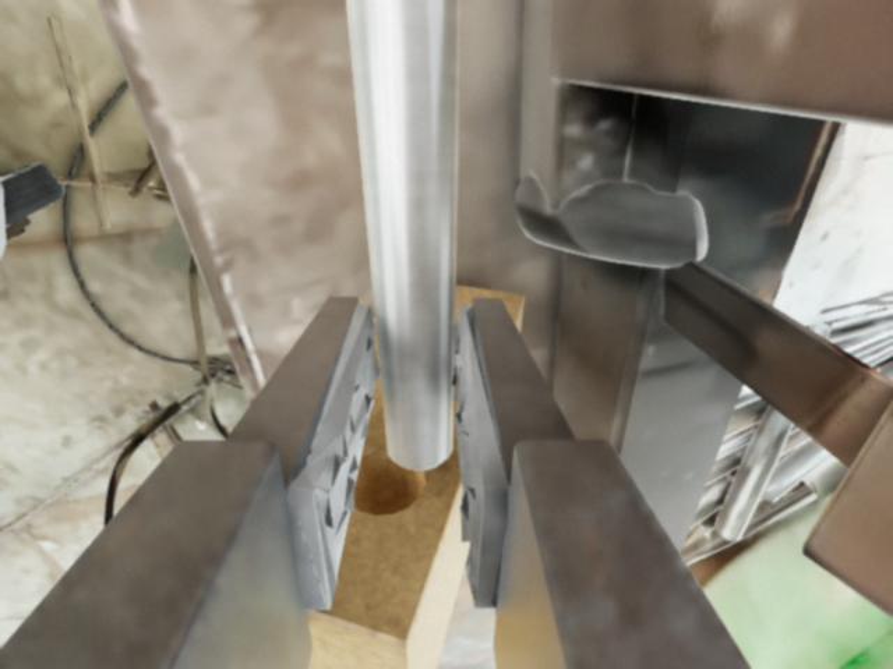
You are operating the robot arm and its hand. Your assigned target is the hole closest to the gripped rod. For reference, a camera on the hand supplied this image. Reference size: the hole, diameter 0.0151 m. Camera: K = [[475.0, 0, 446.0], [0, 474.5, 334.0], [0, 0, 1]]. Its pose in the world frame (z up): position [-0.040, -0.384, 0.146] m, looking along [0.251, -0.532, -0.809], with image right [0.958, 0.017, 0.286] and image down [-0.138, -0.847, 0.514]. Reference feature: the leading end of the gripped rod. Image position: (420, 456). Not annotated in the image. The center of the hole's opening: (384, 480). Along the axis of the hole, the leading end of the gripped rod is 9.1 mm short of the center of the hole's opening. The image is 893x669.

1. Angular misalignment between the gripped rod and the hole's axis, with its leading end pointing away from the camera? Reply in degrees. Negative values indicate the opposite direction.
-13

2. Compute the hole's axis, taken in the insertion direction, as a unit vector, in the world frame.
[0.00, -1.00, 0.00]

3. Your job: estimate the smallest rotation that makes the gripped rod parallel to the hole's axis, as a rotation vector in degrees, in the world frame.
[13, 0, 2]

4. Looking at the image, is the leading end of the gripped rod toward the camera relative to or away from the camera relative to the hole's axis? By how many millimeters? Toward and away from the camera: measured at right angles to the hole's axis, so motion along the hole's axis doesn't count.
toward, 3.3 mm

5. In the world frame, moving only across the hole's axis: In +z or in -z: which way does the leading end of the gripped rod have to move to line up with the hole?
-z

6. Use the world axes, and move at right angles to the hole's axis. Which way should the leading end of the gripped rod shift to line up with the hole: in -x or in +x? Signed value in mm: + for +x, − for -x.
-5.9
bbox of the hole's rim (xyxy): [343, 450, 425, 515]
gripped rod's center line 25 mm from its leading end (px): (415, 317)
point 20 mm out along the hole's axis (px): (378, 397)
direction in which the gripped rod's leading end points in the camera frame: [0.01, 0.95, 0.32]
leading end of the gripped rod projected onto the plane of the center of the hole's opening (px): (420, 491)
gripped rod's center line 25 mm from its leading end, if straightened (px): (418, 333)
